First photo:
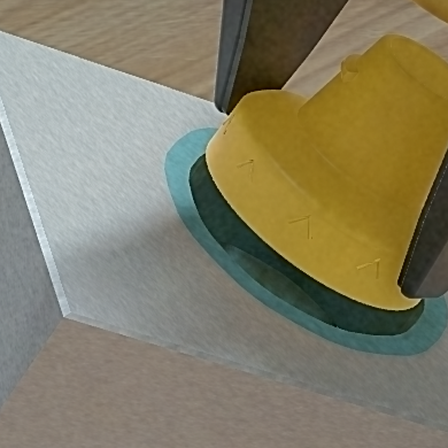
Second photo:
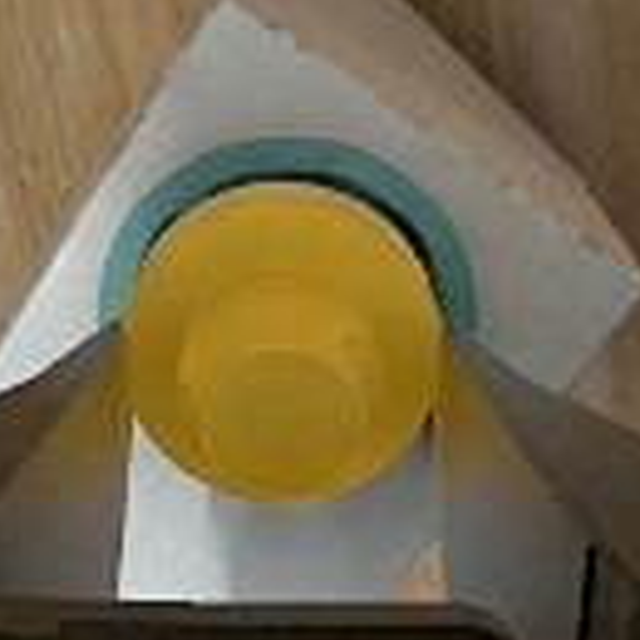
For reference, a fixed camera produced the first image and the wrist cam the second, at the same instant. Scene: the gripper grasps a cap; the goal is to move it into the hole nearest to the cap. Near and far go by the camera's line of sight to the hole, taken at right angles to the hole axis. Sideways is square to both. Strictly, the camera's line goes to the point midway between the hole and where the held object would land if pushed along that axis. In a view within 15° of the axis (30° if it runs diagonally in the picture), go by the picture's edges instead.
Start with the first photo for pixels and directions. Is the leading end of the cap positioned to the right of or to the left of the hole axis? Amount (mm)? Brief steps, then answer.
Leading end at (314, 221), hole at (307, 239)
Gap along the axis ≈ 3.2 mm
Pushed straight in, it lands at (303, 236)
Its miss has a component of 5.3 px to the left
Scale that way ≈ 6.52 px/mm
Offset = 5.3 / 6.52 = 0.8 mm
Final answer: 0.8 mm left
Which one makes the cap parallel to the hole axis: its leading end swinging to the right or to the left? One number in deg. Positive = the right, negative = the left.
2
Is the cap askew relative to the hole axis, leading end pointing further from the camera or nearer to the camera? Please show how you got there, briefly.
If it were straight, the cap would be seen about 63° from end-on
It's seen about 70° from end-on
Its tail end leans 70 - 63 = 7° further from the camera, so its leading end points nearer to the camera
Final answer: Nearer
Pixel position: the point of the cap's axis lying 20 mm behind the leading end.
(389, 123)
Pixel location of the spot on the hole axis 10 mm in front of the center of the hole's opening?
(341, 192)
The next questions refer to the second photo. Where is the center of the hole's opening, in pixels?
(287, 320)
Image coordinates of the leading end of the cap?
(281, 333)
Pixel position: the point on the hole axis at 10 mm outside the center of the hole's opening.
(287, 353)
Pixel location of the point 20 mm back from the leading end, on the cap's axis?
(279, 389)
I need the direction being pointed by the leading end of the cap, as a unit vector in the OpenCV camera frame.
[0.00, -0.33, 0.94]
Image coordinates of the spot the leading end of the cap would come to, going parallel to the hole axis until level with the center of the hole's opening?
(281, 322)
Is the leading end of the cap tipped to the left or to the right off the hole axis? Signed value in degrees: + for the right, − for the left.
1
